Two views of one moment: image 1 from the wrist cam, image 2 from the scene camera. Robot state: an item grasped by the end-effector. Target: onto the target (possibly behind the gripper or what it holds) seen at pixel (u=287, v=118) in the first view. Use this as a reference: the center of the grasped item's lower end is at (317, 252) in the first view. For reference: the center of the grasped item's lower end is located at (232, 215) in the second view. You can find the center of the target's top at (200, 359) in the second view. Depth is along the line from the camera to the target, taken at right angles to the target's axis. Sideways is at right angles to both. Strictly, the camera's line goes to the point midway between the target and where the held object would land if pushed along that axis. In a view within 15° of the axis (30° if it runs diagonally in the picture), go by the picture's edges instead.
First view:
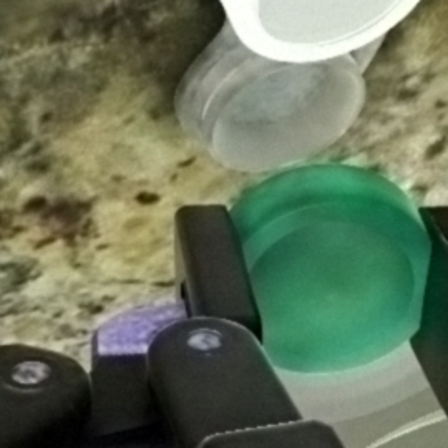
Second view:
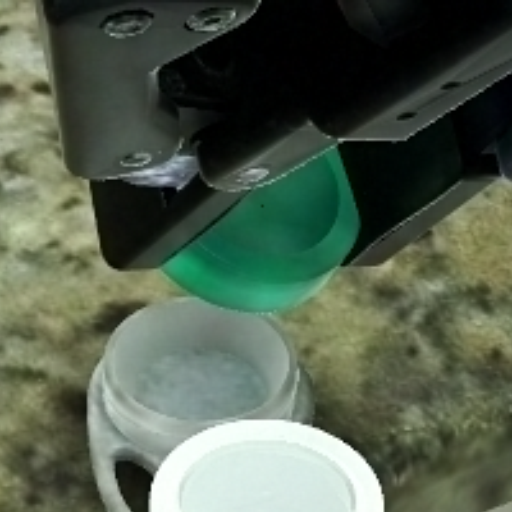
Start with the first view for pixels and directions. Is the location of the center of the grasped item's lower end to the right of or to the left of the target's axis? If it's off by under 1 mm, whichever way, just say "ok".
Left
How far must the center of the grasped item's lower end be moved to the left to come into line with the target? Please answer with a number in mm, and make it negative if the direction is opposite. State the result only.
-4
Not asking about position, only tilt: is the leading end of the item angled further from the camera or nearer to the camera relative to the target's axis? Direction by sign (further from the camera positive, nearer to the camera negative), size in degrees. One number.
24.9
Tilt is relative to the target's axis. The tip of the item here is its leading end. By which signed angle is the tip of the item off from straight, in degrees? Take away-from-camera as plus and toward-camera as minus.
+24.9°
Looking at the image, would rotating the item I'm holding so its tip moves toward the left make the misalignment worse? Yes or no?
No
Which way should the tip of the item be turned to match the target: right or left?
Left
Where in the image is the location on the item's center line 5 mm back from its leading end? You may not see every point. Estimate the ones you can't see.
(323, 273)
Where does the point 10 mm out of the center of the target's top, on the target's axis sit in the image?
(311, 167)
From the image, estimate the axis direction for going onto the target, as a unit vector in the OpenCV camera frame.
[-0.28, -0.73, 0.62]
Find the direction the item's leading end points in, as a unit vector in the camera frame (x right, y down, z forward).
[-0.04, -0.47, 0.88]
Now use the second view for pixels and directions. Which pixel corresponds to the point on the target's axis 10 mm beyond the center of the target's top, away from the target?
(201, 305)
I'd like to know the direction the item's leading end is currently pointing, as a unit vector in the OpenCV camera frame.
[-0.37, 0.48, 0.80]
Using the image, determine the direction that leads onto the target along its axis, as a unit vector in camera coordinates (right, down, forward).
[-0.02, 0.73, 0.69]
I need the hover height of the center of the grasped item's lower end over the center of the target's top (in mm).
24
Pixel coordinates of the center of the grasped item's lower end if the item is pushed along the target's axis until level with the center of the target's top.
(228, 347)
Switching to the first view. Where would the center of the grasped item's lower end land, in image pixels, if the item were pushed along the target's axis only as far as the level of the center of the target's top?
(260, 127)
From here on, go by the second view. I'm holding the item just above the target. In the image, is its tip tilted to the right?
No
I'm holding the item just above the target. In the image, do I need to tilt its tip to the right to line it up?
Yes
